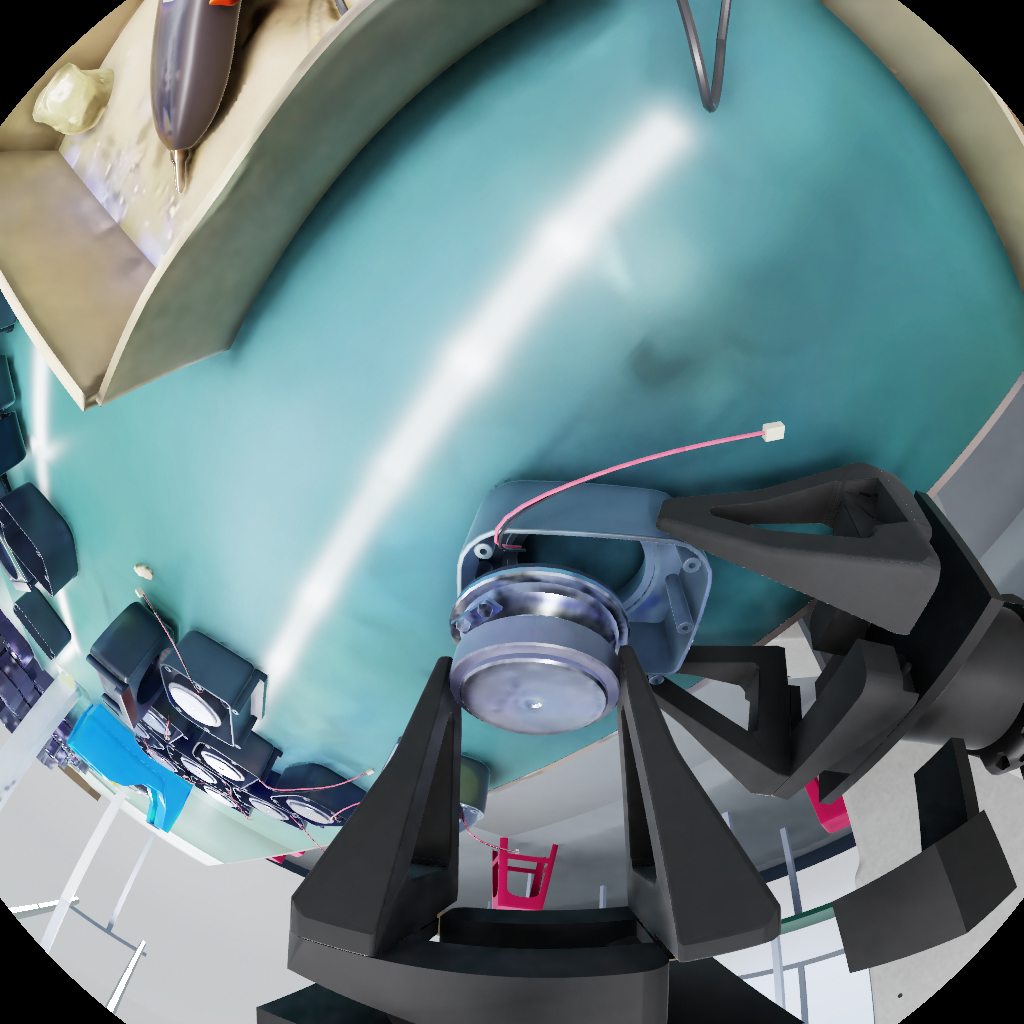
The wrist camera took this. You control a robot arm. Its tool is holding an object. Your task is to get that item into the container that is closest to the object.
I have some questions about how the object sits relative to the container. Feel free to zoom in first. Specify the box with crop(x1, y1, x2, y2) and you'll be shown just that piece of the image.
crop(250, 320, 780, 850)
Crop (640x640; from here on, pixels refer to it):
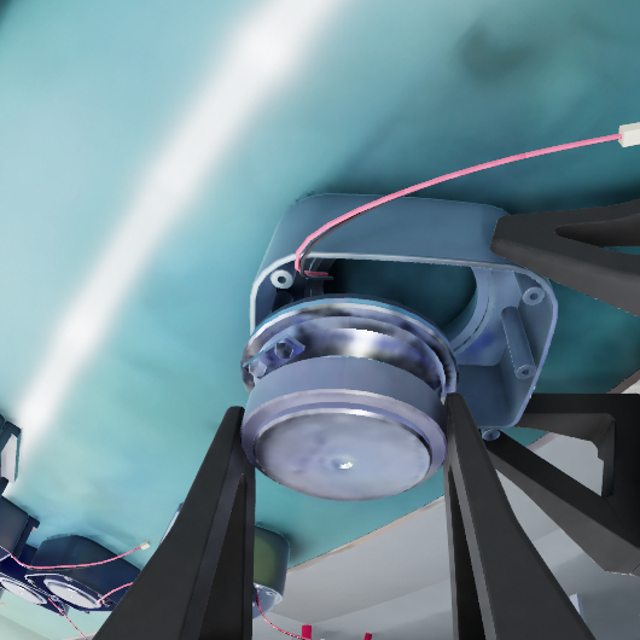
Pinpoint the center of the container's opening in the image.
(401, 352)
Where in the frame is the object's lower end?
(349, 372)
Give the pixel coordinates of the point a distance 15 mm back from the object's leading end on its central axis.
(345, 422)
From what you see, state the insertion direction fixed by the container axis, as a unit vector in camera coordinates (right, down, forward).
[0.11, -0.50, 0.86]
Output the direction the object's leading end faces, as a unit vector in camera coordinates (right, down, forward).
[0.11, -0.56, 0.82]
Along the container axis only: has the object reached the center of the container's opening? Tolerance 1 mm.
no
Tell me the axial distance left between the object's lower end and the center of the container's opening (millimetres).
9.6
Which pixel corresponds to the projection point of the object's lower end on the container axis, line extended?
(401, 379)
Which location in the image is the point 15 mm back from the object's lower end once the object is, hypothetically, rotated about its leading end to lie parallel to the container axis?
(345, 418)
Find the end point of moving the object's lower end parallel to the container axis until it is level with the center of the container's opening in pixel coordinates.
(352, 346)
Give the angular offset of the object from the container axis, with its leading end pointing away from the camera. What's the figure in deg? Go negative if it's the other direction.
-5
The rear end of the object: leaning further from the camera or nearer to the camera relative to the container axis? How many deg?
5° further
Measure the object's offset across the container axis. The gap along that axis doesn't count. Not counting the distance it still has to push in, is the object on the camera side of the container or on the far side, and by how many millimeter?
On the camera side, 1.7 mm.
